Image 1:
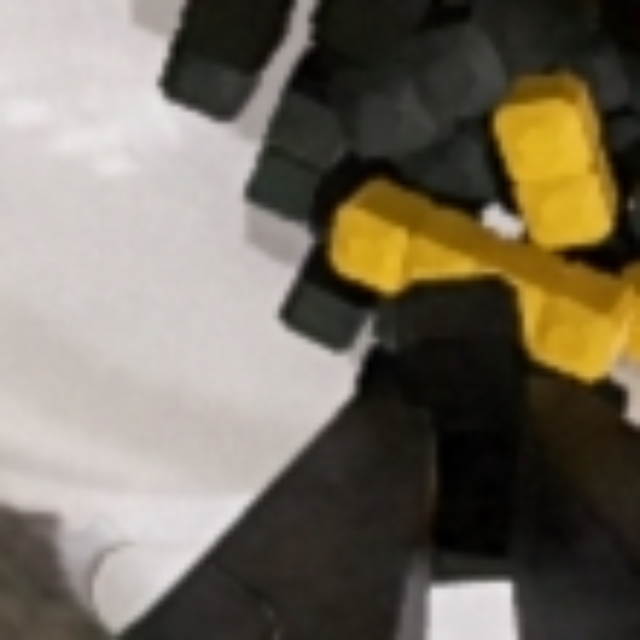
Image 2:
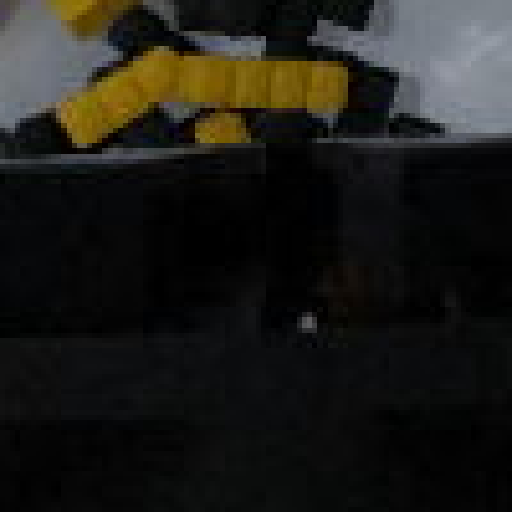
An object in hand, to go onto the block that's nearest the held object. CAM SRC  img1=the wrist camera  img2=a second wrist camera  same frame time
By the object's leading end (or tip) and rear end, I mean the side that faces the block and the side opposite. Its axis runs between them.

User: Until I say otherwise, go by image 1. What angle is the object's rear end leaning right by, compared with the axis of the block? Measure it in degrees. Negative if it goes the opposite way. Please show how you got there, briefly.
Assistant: Leading end at (461, 406)
10 mm back along its center line: (470, 504)
If it were straight, that would be at (431, 499)
The difference has a component of 38.6 px right
At about 15.13 px/mm, that's 38.6 / 15.13 = 2.6 mm
Its rear end leans asin(2.6 / 10) = 15° that way, so its leading end points left
Answer: 15
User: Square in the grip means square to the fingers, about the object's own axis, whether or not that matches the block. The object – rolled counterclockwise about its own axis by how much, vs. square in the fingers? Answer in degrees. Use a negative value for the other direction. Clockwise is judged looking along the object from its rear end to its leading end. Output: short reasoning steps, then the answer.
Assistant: Across its leading end, its midline runs from (401, 410) to (520, 402)
Square in the fingers, that would run from (401, 406) to (520, 406)
So it's rolled about 5° counterclockwise
Answer: 5
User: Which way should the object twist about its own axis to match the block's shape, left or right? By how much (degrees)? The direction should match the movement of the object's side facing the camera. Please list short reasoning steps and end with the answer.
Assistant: Across its leading end, its midline runs from (401, 410) to (520, 402)
Matched to the block, that would run from (404, 422) to (518, 390)
So it's rolled about 15° right
Answer: 15° left
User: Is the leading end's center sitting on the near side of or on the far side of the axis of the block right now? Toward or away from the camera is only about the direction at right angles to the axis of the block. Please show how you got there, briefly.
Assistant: Image 1: leading end at (461, 406), block at (551, 180)
Image 2: leading end at (294, 190), block at (235, 159)
Let g be the gap along the axis, d the offset away from image 1's camera, and s the offset to the right in image 1
s ≈ -1.7 mm
In image 1 it looks 17.2 mm out along the axis: 0.52 g + 0.85 d + 0.01 s = 17.2
In image 2 it looks 9.0 mm out along the axis: 0.26 g - 0.54 d - 0.8 s = 9.0
Solving: g = 31.5 mm, d = 1.0 mm
Answer: far side
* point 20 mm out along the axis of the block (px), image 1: (513, 312)
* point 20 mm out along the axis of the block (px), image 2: (263, 182)
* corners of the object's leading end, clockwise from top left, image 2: (252, 112), (313, 104), (336, 266), (276, 274)
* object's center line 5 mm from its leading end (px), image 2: (294, 197)
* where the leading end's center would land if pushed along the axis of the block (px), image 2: (246, 154)
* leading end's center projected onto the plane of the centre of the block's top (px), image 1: (529, 184)
